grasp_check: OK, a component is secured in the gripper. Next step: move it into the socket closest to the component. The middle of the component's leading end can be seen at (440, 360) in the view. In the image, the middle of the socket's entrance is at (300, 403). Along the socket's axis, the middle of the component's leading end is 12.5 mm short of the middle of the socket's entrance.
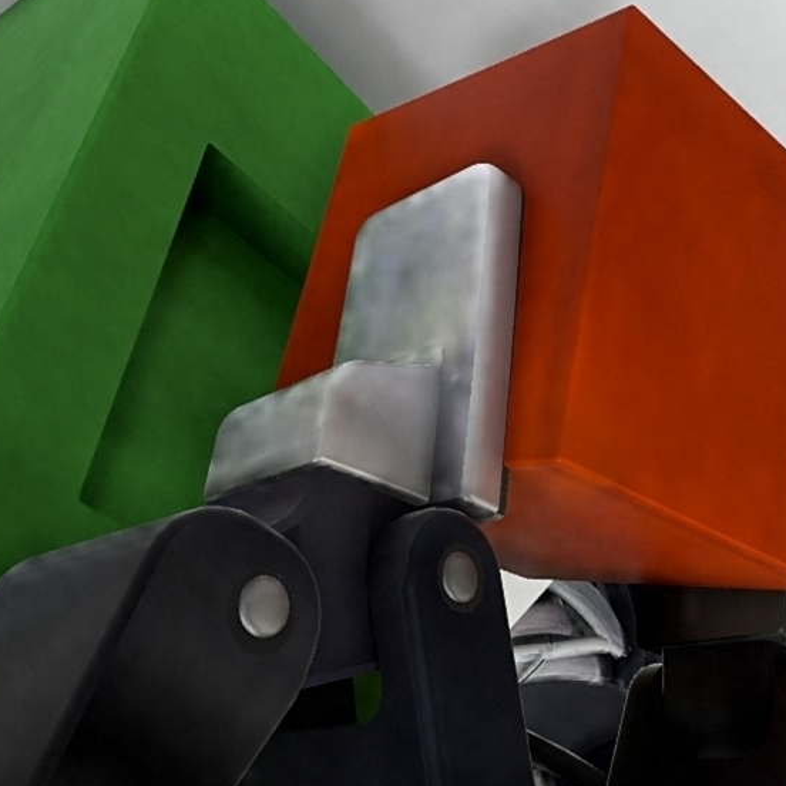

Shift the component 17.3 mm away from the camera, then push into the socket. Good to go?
Not yet. That move goes the wrong way. Tilt the component's rear end 5° up in the image and 15° away from the camera, pivoting on its leading end. Roll it 8° clockwise, as seen from its rear end. Shift the component 17.3 mm toward the camera. Then push it straight in.
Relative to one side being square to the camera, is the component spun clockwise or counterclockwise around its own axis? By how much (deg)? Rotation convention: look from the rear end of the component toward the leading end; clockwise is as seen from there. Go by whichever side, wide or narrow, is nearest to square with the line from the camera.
Clockwise, 29°
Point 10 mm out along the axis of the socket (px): (357, 384)
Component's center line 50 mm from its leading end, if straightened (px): (766, 253)
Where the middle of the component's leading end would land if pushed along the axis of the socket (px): (373, 381)
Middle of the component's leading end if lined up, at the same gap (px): (372, 379)
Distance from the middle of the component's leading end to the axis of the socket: 17.3 mm
